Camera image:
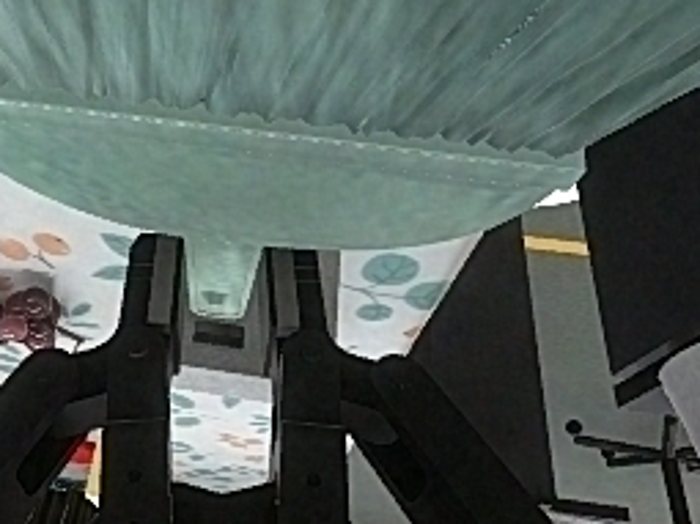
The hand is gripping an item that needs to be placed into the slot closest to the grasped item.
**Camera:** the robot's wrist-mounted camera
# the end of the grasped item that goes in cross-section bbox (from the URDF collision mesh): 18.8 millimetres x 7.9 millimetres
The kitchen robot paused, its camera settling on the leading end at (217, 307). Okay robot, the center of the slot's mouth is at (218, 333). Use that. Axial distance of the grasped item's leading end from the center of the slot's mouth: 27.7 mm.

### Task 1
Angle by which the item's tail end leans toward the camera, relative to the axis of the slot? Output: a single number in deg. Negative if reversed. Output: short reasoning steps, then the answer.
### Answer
Leading end at (217, 307)
50 mm back along its center line: (226, 260)
If it were straight, that would be at (229, 230)
The difference has a component of 29.0 px toward the camera
At about 2.96 px/mm, that's 29.0 / 2.96 = 9.8 mm
Its tail end leans asin(9.8 / 50) = 11° that way, so its leading end points away from the camera
Answer: +11
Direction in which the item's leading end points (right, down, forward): [-0.05, 0.29, 0.95]
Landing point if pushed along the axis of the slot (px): (212, 338)
